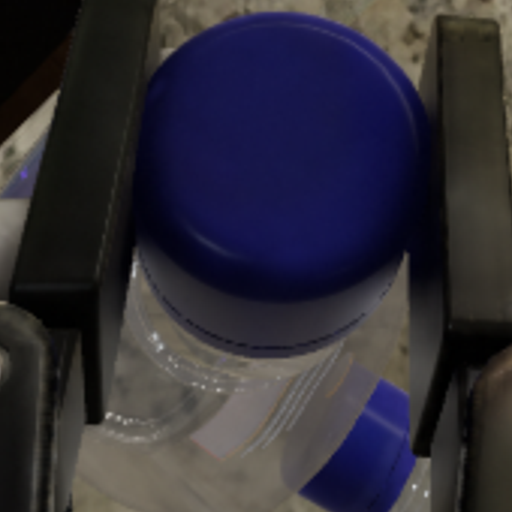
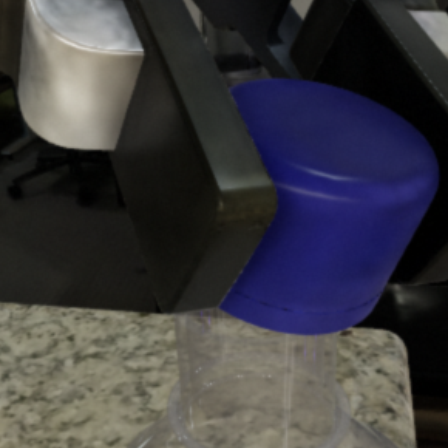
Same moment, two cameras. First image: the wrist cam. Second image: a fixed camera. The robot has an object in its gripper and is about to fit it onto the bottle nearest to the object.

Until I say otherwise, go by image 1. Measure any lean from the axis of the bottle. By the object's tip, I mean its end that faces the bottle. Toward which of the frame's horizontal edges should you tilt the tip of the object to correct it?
Toward the top edge
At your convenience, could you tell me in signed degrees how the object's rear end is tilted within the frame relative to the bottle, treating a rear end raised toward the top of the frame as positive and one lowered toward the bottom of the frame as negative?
+17°
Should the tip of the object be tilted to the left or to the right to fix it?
The tip should be tilted to the left.
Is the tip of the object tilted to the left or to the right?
The tip is tilted to the right.
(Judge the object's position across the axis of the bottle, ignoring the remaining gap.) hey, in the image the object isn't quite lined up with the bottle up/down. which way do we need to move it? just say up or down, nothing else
down
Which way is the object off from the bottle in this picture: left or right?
left
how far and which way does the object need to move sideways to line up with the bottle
1.0 mm right
